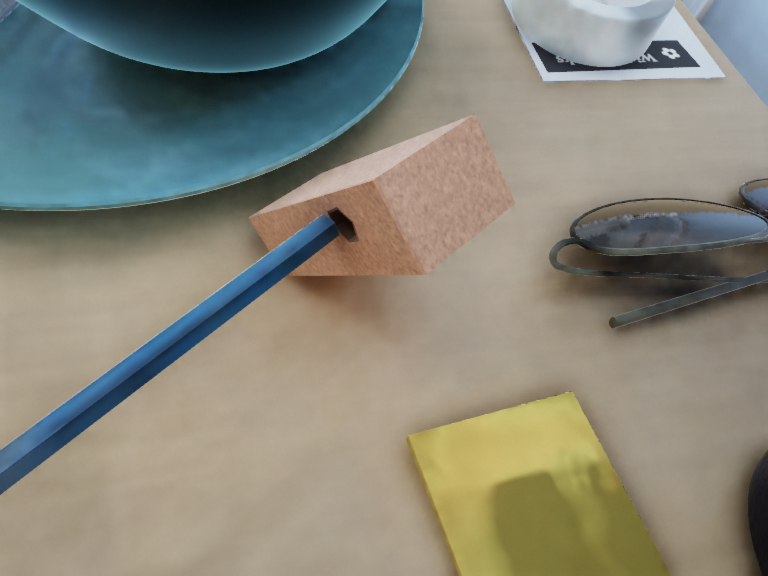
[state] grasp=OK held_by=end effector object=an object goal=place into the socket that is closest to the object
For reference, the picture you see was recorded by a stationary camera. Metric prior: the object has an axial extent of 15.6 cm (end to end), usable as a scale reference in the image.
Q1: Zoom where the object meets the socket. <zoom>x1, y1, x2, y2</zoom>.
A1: <zoom>260, 160, 410, 310</zoom>
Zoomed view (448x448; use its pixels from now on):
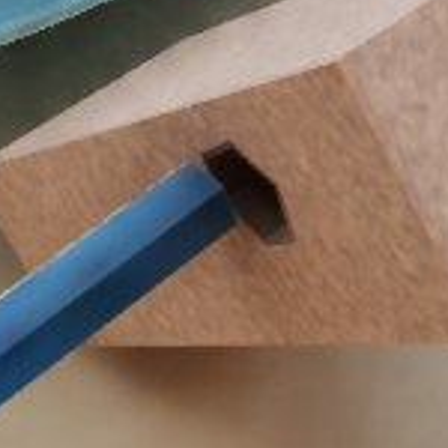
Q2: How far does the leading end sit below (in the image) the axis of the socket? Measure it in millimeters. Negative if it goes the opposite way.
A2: -2.0
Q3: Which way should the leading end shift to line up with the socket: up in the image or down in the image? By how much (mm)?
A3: 2.0 mm down
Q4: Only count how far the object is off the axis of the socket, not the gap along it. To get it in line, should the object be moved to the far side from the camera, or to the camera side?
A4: To the camera side, 5.1 mm.
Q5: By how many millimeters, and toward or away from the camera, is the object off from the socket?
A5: 5.1 mm away from the camera.
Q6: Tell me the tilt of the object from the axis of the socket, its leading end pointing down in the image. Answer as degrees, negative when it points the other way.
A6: -2.9
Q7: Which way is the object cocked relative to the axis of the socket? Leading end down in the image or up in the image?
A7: Up
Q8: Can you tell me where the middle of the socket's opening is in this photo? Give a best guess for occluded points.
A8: (249, 194)
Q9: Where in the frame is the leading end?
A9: (208, 191)
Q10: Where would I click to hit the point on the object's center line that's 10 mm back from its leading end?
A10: (116, 260)
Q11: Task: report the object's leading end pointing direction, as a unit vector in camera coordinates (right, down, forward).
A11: [0.69, -0.60, 0.41]
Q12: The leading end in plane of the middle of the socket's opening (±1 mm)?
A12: Yes
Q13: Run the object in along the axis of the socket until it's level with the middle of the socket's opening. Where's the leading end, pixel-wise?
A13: (212, 188)
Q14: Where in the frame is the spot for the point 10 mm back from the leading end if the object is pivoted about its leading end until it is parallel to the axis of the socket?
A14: (112, 254)
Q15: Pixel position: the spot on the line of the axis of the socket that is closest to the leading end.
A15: (245, 196)
